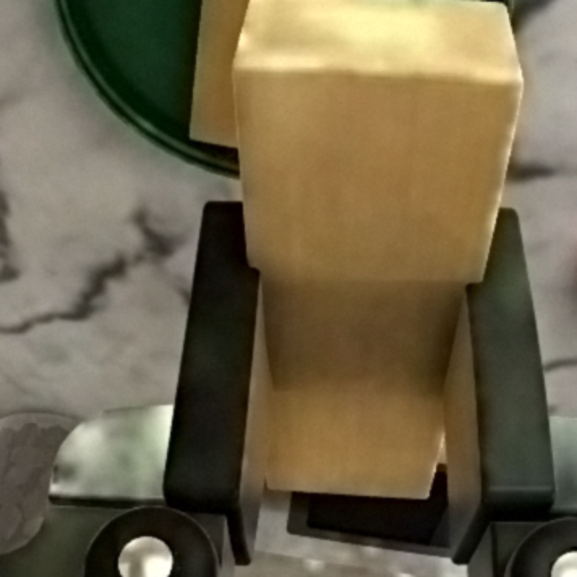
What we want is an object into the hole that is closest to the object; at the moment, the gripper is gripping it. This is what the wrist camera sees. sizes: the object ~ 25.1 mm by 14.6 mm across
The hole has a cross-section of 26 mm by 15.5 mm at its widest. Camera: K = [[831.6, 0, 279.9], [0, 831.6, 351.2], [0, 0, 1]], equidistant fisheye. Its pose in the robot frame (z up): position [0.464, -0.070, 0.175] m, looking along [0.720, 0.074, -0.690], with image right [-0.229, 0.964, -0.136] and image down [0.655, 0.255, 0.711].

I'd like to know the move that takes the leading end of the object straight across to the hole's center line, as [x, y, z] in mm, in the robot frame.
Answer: [-1.0, 8.0, 0.7]
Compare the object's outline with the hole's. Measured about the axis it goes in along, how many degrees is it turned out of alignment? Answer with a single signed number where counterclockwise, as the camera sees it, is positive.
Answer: +2 degrees
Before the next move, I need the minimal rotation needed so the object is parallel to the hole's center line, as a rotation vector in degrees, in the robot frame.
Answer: [1, -7, -7]
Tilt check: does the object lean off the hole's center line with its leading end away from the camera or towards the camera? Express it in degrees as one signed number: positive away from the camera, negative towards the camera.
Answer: 8
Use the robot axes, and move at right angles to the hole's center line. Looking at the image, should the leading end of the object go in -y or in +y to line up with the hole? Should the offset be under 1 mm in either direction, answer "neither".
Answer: +y
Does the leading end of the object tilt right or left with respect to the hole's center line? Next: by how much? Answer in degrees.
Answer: right, 5°
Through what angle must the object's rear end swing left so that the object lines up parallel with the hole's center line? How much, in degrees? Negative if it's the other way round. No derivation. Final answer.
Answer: -5
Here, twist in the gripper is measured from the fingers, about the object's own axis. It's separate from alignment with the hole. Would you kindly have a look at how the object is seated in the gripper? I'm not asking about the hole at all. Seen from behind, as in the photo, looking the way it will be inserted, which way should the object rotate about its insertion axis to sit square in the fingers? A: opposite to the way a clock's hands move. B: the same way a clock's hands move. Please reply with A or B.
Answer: A
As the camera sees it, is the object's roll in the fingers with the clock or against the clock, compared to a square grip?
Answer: with the clock
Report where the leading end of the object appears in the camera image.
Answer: (350, 455)
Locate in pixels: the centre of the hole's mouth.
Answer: (387, 500)
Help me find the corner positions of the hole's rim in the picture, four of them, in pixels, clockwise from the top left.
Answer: (316, 451), (461, 474), (461, 550), (305, 526)
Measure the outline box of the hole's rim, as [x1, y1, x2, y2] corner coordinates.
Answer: [305, 451, 461, 550]
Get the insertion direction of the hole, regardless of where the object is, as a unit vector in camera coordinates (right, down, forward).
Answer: [-0.10, 0.68, 0.72]
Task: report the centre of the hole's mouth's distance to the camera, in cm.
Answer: 14.1 cm
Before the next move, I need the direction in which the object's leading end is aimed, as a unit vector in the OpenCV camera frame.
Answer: [0.03, 0.61, 0.80]
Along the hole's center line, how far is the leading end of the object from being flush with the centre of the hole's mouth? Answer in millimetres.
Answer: 9.6 mm
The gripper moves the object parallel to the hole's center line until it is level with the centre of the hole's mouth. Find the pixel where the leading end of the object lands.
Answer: (340, 489)
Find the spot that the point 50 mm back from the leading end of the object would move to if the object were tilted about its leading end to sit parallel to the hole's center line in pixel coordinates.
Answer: (420, 201)
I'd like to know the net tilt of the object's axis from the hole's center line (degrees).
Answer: 10°
